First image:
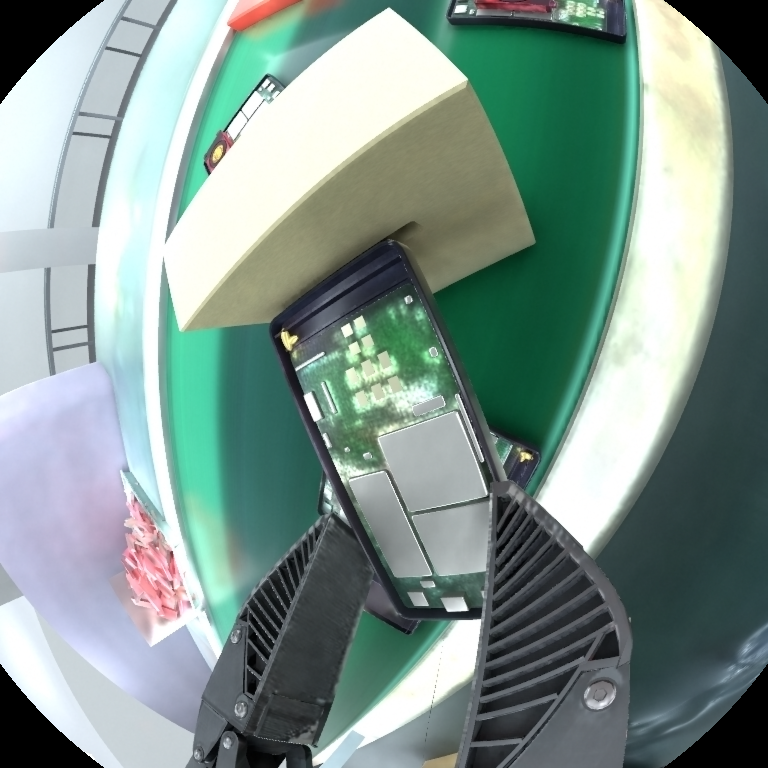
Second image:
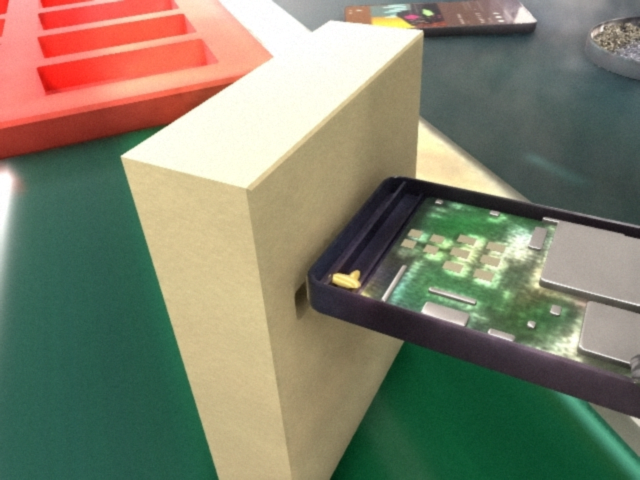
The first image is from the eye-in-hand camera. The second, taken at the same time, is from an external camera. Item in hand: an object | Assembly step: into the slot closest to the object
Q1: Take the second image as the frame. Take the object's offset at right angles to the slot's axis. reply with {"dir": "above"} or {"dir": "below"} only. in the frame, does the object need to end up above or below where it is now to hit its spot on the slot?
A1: {"dir": "below"}
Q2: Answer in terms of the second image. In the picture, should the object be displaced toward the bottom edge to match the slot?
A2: Yes
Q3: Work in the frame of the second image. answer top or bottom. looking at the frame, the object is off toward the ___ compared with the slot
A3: top
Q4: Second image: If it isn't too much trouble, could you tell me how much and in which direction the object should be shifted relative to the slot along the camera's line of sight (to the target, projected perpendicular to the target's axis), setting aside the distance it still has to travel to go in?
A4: 7.3 mm away from the camera
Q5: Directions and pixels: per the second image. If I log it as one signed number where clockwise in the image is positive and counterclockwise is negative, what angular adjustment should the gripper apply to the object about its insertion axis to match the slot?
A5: -2°
